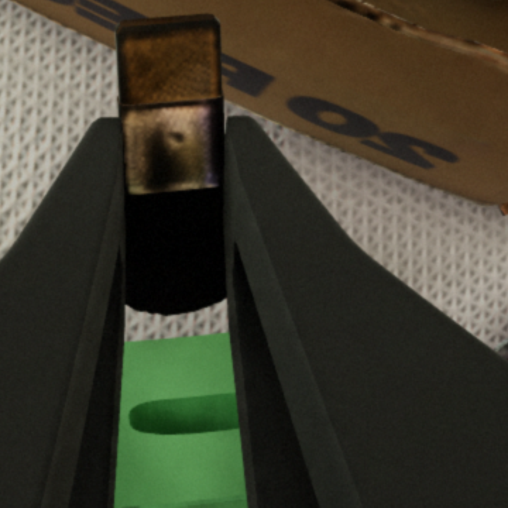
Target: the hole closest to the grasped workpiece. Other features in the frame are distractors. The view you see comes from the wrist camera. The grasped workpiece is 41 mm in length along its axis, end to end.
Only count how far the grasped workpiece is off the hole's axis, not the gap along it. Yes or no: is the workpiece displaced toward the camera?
Yes

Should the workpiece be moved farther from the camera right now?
Yes

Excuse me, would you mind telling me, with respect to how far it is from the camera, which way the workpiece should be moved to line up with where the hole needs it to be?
Farther from the camera

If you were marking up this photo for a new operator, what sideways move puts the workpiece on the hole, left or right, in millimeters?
Right, 3.7 mm

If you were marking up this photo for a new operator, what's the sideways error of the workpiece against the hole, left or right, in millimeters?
Left, 3.7 mm

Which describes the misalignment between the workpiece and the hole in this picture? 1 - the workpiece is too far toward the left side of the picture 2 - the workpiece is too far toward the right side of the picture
1
